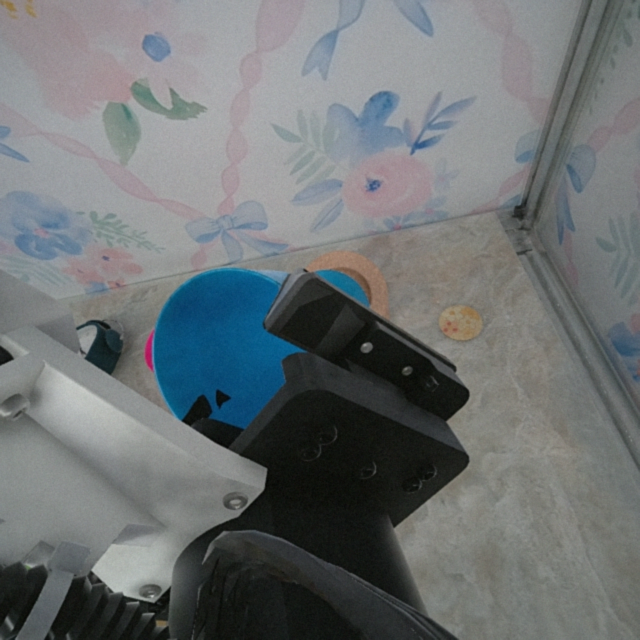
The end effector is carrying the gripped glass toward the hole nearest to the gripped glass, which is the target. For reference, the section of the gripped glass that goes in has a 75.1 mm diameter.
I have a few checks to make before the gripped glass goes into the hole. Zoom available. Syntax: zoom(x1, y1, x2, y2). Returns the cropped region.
zoom(210, 210, 430, 430)
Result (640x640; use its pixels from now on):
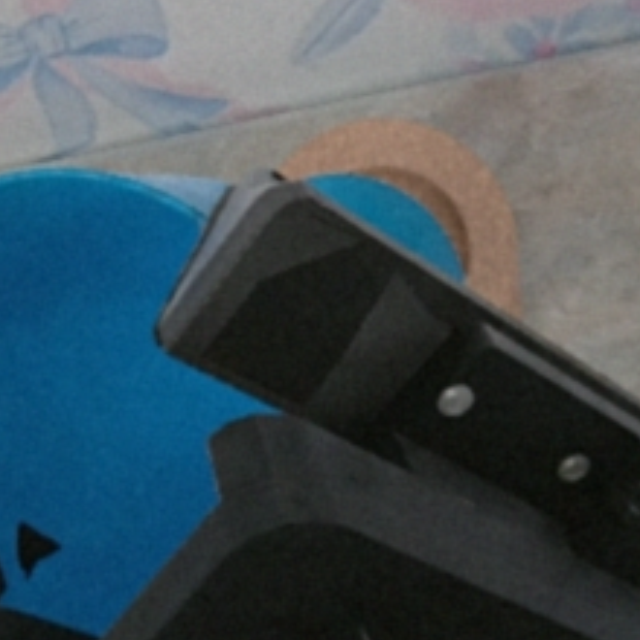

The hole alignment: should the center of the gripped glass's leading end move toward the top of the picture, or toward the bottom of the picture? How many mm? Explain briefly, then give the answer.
Leading end at (340, 301), hole at (381, 254)
Gap along the axis ≈ 162.3 mm
Pushed straight in, it lands at (394, 276)
Its miss has a component of 21.3 px toward the bottom of the picture
Scale that way ≈ 2.23 px/mm
Offset = 21.3 / 2.23 = 9.6 mm
Final answer: Up, 9.6 mm

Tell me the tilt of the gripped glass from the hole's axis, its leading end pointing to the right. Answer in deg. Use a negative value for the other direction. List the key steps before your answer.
Leading end at (340, 301)
50 mm back along its center line: (291, 326)
If it were straight, that would be at (311, 315)
The difference has a component of 19.7 px to the left
At about 3.91 px/mm, that's 19.7 / 3.91 = 5.0 mm
Its back end leans asin(5.0 / 50) = 6° that way, so its leading end points to the right
Final answer: 6

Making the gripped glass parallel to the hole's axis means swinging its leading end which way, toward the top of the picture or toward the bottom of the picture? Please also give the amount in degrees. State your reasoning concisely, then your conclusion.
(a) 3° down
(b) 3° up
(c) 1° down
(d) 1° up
Leading end at (340, 301)
50 mm back along its center line: (291, 326)
If it were straight, that would be at (311, 315)
The difference has a component of 11.8 px toward the bottom of the picture
At about 3.96 px/mm, that's 11.8 / 3.96 = 3.0 mm
Its back end leans asin(3.0 / 50) = 3° that way, so its leading end points toward the top of the picture
Final answer: a

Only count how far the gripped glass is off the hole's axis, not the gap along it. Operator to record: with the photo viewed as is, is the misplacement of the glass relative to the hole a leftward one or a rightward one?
Rightward
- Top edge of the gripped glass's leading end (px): (338, 173)
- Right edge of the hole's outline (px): (470, 255)
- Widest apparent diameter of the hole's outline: 177 px
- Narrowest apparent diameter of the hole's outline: 174 px
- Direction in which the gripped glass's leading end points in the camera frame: [0.27, -0.14, 0.95]
